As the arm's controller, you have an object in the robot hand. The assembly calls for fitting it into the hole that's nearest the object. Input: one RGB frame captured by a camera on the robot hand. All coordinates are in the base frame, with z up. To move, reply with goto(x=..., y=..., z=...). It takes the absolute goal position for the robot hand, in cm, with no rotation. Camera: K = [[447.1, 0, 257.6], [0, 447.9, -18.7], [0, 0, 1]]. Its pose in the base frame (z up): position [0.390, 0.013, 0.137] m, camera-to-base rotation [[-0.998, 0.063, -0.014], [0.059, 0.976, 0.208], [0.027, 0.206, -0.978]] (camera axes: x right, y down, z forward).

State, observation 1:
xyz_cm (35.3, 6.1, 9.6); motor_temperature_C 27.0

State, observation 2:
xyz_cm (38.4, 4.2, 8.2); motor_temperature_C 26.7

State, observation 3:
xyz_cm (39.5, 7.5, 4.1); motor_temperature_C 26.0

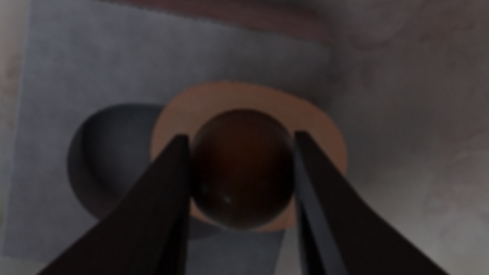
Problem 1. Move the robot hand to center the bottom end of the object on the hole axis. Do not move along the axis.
goto(x=41.8, y=8.1, z=4.1)
